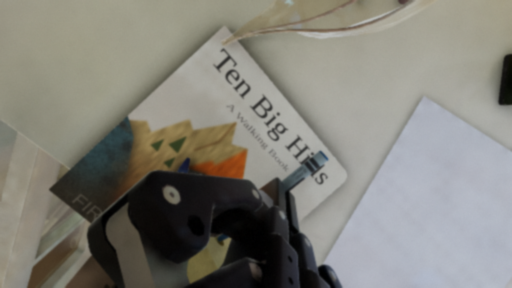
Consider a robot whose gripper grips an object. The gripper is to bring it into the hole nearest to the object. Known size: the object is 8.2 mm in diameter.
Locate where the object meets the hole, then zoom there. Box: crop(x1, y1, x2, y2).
crop(160, 188, 260, 288)
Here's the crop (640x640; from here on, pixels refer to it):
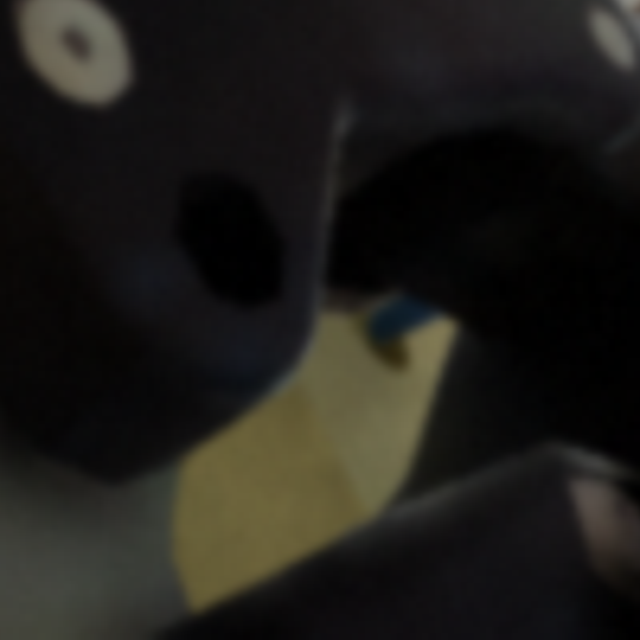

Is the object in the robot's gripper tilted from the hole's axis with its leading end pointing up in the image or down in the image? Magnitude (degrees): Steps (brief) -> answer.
Leading end at [371, 334]
10 mm back along its center line: [443, 277]
If it were straight, that would be at [443, 274]
The difference has a component of 2.0 px down in the image
At about 9.74 px/mm, that's 2.0 / 9.74 = 0.2 mm
Its tail end leans asin(0.2 / 10) = 1° that way, so its leading end points up in the image
Answer: Up, 1°

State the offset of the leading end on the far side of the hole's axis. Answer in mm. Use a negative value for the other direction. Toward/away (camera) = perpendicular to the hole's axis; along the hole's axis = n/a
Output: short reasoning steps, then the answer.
Leading end at [371, 334], hole at [378, 330]
Gap along the axis ≈ 1.5 mm
Pushed straight in, it lands at [360, 343]
Its miss has a component of 22.4 px toward the camera
Scale that way ≈ 3.73 px/mm
Offset = 22.4 / 3.73 = 6.0 mm
Answer: -6.0

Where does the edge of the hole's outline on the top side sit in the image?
[351, 292]

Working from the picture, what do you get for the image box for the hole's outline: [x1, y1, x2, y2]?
[347, 291, 409, 371]

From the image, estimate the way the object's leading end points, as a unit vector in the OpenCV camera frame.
[-0.76, 0.64, 0.10]

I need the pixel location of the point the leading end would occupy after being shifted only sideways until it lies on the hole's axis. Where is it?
[389, 321]

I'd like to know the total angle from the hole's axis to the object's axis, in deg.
4°

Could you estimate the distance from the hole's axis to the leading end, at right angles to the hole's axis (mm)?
6.0 mm
